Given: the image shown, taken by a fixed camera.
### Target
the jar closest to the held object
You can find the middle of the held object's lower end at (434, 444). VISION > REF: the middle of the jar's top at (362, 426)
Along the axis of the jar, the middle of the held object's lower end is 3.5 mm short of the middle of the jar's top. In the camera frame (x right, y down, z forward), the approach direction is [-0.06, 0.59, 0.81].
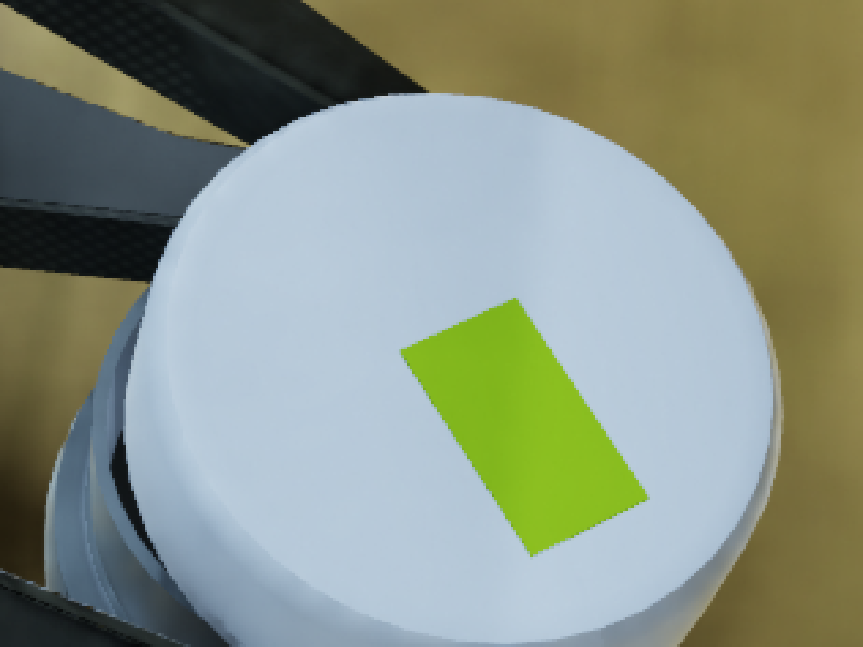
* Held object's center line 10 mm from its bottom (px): (461, 382)
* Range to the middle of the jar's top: 27.1 cm
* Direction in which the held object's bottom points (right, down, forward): [-0.17, 0.52, 0.83]
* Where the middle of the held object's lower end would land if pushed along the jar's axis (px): (430, 468)
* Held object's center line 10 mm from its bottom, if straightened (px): (444, 372)
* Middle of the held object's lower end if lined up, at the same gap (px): (365, 401)
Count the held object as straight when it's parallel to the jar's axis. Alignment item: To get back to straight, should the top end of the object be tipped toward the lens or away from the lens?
The top end should be tipped 3° away from the lens.
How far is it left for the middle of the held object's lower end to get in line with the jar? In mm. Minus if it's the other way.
5.5
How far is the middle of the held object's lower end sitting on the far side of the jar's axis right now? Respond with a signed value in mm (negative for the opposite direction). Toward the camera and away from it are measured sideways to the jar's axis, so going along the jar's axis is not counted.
-2.9
